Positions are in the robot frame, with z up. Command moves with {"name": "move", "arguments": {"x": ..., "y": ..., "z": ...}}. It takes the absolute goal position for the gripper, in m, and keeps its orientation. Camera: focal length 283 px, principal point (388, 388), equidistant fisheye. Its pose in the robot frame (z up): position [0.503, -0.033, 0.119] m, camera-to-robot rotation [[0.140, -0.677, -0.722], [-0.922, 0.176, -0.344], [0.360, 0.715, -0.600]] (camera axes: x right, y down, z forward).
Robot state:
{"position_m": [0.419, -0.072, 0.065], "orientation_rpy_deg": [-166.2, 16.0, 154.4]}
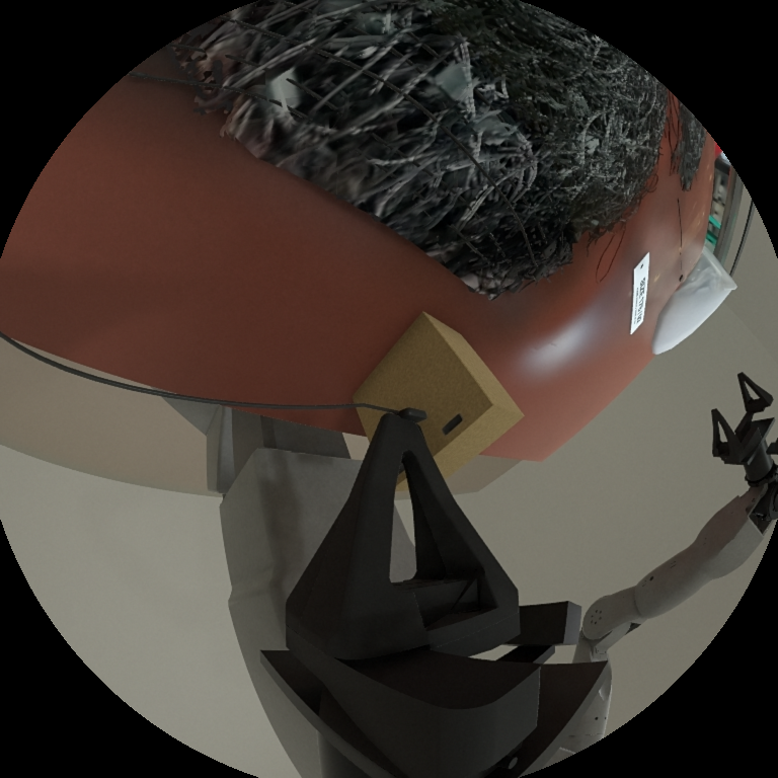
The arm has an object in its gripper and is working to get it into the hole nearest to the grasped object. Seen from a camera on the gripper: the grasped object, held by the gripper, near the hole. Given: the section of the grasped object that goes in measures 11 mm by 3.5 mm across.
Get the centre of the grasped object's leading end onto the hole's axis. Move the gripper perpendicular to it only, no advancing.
{"name": "move", "arguments": {"x": 0.419, "y": -0.072, "z": 0.065}}
